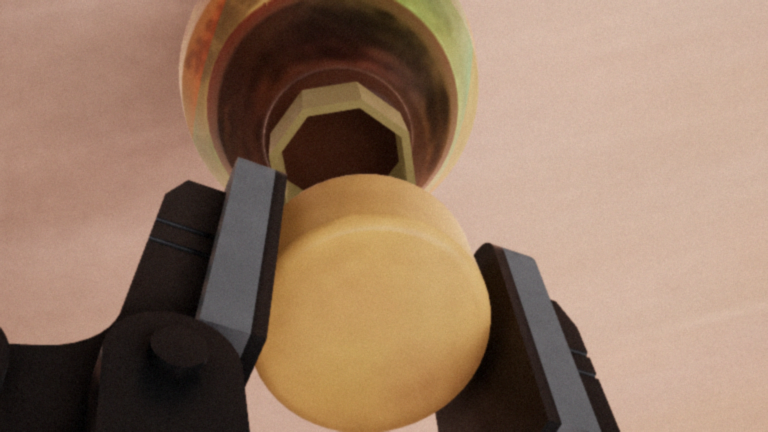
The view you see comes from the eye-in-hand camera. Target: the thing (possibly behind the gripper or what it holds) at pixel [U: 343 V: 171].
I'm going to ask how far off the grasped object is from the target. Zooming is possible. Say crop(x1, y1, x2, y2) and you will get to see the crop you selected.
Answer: crop(150, 32, 550, 432)
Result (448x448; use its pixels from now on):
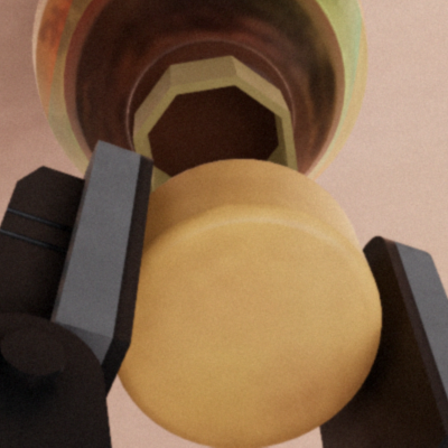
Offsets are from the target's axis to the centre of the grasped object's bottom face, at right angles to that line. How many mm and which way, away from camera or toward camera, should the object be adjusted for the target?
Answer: 5 mm toward the camera.
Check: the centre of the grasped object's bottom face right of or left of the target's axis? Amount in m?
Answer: 0.000 m
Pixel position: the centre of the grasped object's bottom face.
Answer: (237, 273)
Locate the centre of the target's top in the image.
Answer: (216, 156)
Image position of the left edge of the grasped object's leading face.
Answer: (114, 296)
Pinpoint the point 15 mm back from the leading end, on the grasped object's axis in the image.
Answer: (249, 331)
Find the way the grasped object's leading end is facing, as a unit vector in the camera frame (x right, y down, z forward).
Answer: [-0.11, -0.36, 0.93]
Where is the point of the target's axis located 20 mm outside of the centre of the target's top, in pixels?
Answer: (225, 205)
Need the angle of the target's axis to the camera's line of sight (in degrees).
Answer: 19 deg
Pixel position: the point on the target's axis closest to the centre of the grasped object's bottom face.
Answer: (230, 235)
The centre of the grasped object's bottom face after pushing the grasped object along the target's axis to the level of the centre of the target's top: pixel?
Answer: (222, 188)
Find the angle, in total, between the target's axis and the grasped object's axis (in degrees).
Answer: 1 deg
